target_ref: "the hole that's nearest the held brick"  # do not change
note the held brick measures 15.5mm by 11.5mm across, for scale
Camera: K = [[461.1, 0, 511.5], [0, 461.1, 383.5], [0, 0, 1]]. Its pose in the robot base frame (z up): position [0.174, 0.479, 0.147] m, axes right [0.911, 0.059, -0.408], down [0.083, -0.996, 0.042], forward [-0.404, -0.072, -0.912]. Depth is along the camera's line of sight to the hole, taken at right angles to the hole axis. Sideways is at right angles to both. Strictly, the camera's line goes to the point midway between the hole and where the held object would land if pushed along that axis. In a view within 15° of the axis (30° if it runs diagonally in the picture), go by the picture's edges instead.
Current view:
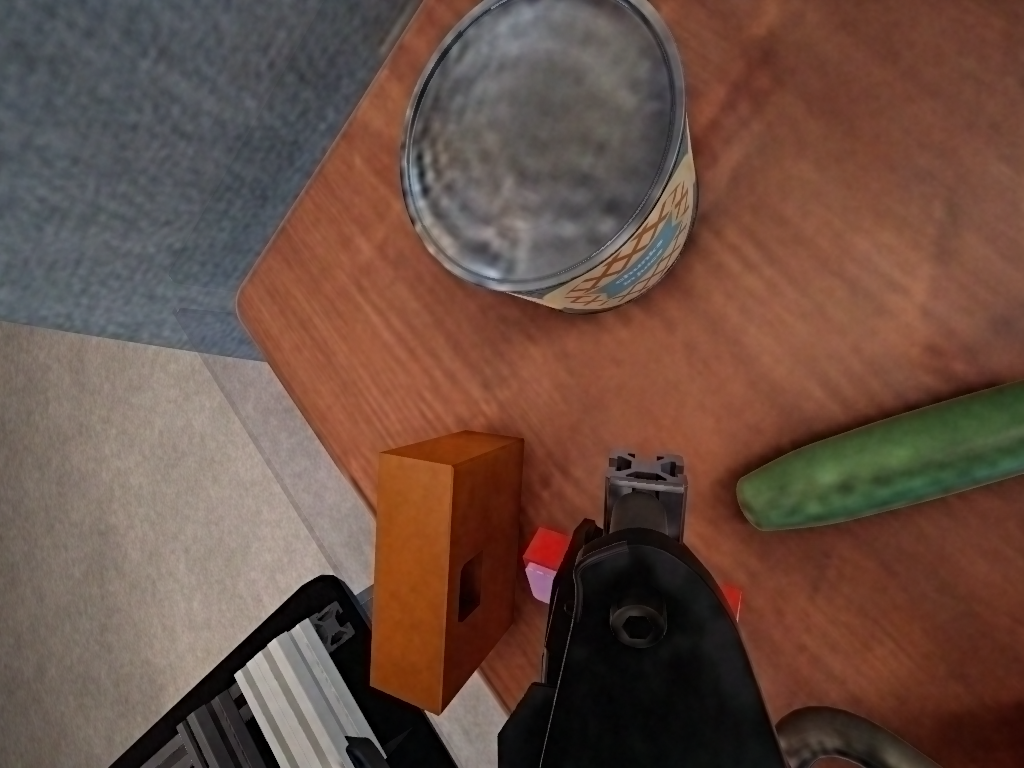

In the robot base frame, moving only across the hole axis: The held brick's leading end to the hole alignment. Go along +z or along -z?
-z

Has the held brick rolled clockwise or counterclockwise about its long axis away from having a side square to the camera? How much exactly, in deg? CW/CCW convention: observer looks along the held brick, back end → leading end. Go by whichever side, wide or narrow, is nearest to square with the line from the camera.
29° clockwise

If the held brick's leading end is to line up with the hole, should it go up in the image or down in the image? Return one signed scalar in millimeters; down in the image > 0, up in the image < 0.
+10

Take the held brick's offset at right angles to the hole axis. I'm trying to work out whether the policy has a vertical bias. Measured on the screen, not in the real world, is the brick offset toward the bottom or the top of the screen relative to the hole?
Top

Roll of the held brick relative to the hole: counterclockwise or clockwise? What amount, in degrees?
33° counterclockwise

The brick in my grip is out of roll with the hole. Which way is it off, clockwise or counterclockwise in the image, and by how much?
Counterclockwise, by 33°.

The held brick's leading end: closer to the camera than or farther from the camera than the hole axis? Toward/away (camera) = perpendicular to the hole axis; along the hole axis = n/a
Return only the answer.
Closer

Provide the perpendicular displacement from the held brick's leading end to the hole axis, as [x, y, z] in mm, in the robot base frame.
[0.0, -12.7, -2.2]

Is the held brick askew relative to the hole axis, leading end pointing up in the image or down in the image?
Up

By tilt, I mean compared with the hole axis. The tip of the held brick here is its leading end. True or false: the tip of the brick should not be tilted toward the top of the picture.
True

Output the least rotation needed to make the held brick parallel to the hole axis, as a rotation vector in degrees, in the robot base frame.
[0, 7, 2]

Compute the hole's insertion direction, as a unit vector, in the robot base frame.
[-1.00, 0.00, 0.00]

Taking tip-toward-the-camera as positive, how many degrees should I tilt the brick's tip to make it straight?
5 degrees

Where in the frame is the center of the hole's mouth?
[470, 586]

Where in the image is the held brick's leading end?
[534, 562]

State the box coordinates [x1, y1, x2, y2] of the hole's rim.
[457, 549, 483, 626]

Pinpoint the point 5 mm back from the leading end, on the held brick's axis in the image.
[552, 569]

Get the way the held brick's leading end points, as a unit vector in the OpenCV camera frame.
[-0.85, -0.12, 0.51]

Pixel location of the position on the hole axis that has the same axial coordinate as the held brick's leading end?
[534, 605]

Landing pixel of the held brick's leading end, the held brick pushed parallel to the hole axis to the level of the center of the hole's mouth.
[469, 546]

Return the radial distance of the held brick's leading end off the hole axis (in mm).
13
